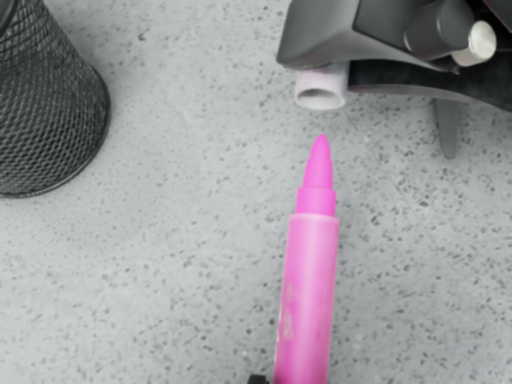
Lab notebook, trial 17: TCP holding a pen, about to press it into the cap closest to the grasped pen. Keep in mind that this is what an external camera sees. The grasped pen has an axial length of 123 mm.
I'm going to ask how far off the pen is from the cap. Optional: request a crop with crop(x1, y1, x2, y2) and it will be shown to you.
crop(240, 50, 440, 250)
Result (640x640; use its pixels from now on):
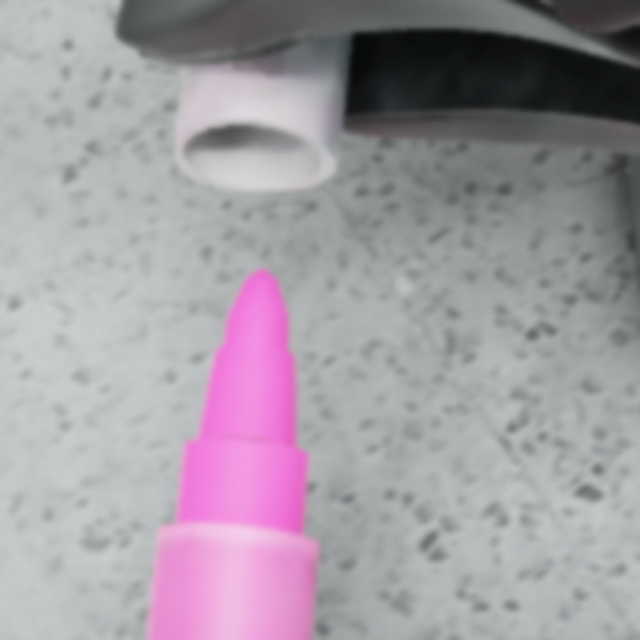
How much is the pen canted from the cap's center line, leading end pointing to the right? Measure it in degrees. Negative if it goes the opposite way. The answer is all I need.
-1
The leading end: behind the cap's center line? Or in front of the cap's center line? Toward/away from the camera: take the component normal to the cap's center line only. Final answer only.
behind
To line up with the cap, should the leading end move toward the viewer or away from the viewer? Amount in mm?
8.0 mm toward
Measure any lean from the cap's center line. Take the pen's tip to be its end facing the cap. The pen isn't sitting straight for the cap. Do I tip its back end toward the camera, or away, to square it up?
Toward
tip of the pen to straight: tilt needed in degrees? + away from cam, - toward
+8°
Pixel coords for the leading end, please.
(262, 270)
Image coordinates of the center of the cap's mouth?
(251, 157)
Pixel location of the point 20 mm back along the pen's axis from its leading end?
(243, 480)
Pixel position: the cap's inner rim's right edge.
(321, 164)
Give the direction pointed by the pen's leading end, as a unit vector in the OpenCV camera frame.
[0.11, -0.98, 0.15]
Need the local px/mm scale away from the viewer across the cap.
5.0
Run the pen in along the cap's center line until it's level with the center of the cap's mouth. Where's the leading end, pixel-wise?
(271, 198)
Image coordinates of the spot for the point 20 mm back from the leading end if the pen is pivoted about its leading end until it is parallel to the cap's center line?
(239, 473)
